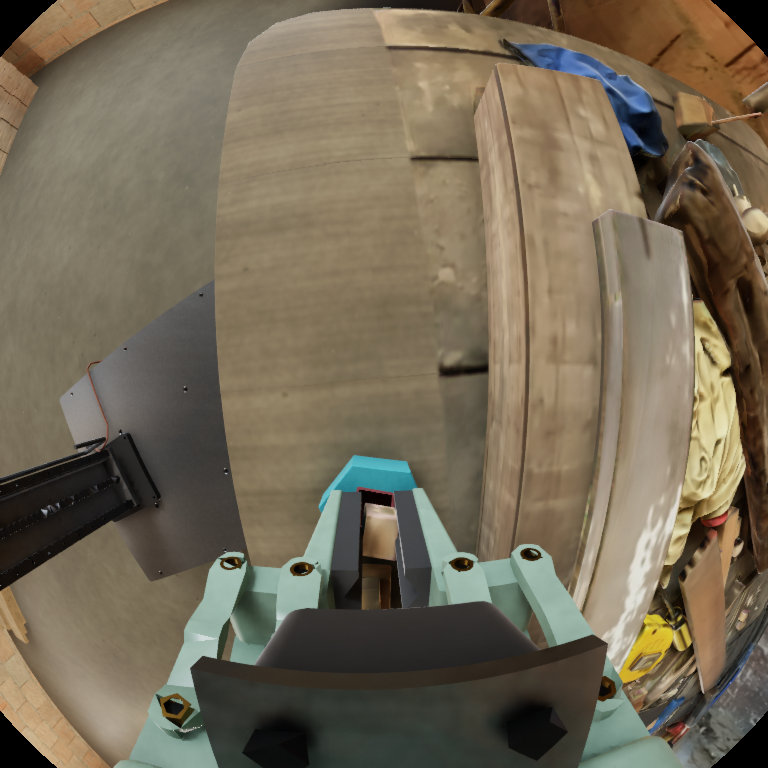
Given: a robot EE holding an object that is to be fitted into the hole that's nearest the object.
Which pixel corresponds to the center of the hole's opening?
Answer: (375, 514)
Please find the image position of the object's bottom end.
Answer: (379, 525)
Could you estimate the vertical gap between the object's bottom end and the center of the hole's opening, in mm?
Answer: 2.5
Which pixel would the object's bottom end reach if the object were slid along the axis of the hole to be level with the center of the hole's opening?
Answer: (379, 523)
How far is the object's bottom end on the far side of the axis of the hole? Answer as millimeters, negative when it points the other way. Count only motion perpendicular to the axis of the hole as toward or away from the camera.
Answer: 4.1
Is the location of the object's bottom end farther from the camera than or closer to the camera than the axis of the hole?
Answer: farther
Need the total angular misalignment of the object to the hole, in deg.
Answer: 0
